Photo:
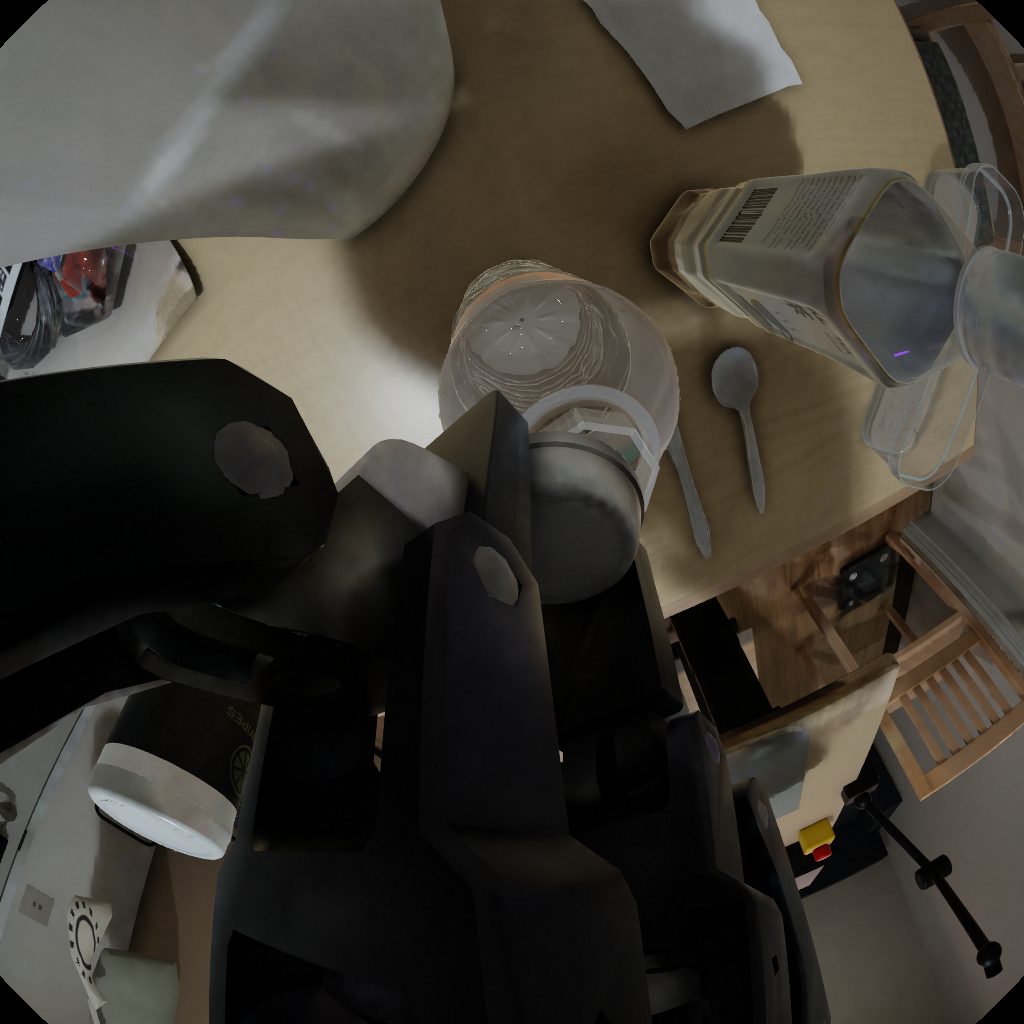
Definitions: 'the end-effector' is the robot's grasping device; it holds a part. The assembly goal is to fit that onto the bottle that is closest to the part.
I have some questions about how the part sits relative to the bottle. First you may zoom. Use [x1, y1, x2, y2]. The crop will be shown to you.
[370, 320, 750, 700]
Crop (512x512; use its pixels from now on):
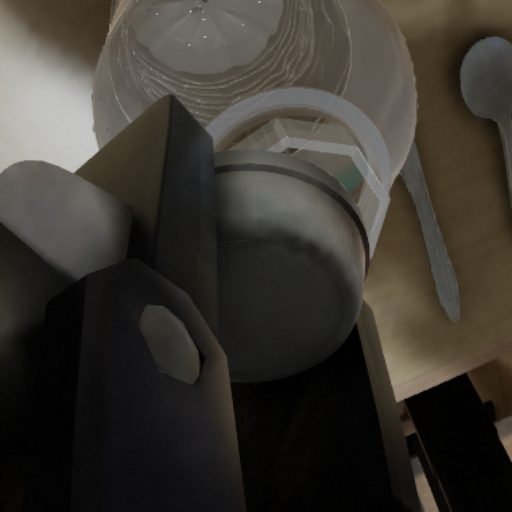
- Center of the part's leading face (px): [247, 250]
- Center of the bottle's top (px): [302, 220]
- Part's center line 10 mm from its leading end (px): [246, 306]
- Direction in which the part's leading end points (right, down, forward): [0.08, -0.64, 0.76]
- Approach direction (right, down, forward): [-0.05, -0.53, 0.85]
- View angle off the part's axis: 39°
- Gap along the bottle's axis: 5 mm
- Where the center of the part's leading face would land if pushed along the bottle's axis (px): [242, 230]
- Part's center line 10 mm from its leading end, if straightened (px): [258, 296]
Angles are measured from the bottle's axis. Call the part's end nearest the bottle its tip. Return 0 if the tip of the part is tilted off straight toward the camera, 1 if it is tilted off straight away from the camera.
0
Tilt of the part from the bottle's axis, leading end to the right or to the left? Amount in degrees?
10° right
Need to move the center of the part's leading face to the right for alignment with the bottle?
Yes
